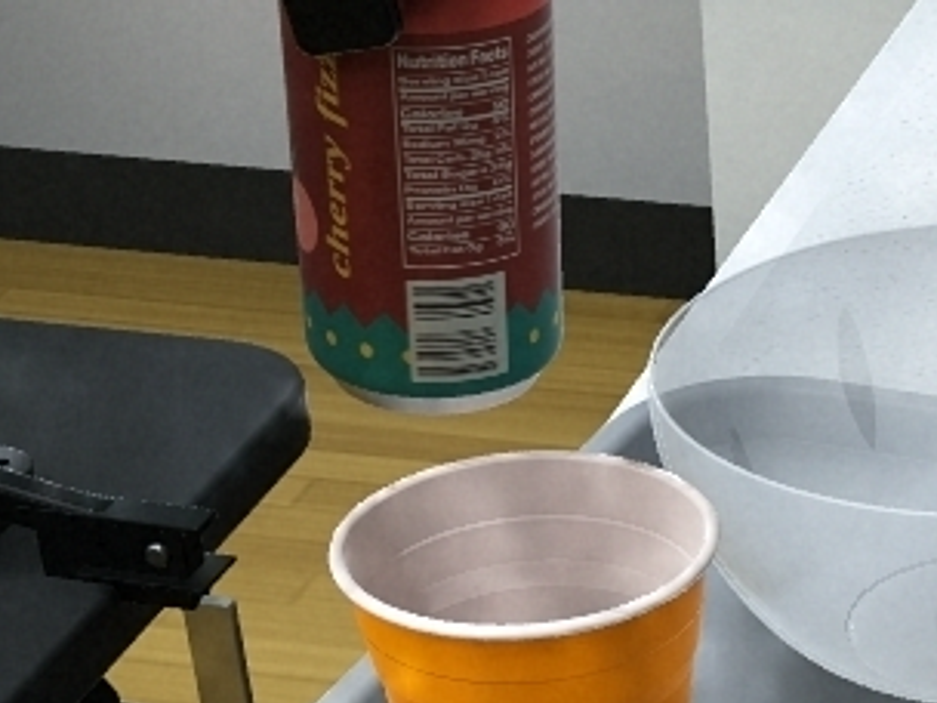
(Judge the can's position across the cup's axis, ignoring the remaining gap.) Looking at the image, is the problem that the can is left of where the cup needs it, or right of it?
It's left of it.
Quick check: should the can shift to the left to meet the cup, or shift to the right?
It should shift to the right.
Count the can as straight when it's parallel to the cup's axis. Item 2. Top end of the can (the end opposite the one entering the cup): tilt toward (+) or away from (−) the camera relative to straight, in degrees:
2°
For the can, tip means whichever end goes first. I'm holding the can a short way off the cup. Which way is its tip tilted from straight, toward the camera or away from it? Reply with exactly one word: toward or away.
away
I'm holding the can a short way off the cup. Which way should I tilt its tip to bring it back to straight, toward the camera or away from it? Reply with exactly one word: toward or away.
toward
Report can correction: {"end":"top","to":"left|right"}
{"end":"top","to":"left"}
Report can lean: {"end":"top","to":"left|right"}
{"end":"top","to":"right"}
